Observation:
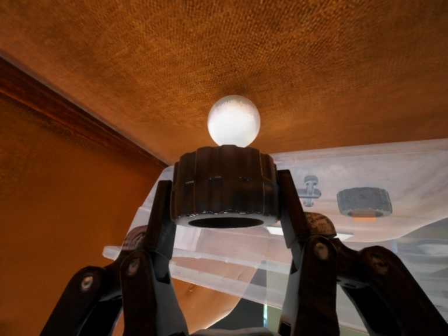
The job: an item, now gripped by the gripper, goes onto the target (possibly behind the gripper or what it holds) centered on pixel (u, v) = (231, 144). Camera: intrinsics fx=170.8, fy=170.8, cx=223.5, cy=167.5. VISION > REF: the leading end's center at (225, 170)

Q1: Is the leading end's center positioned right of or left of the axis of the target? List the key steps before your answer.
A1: Leading end at (225, 170), target at (231, 144)
Gap along the axis ≈ 17.8 mm
Pushed straight on, it lands at (227, 146)
Its miss has a component of 3.7 px left
Scale that way ≈ 1.51 px/mm
Offset = 3.7 / 1.51 = 2.5 mm
Answer: Left
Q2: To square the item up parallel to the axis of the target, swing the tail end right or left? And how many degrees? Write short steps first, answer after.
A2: Leading end at (225, 170)
30 mm back along its center line: (225, 220)
If it were straight, that would be at (220, 220)
The difference has a component of 5.9 px right
At about 1.83 px/mm, that's 5.9 / 1.83 = 3.2 mm
Its tail end leans asin(3.2 / 30) = 6° that way, so its leading end points left
Answer: Left, 6°
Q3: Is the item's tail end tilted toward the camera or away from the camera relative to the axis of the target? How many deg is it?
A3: 0°
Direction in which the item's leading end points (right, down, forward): [-0.01, -0.90, 0.44]
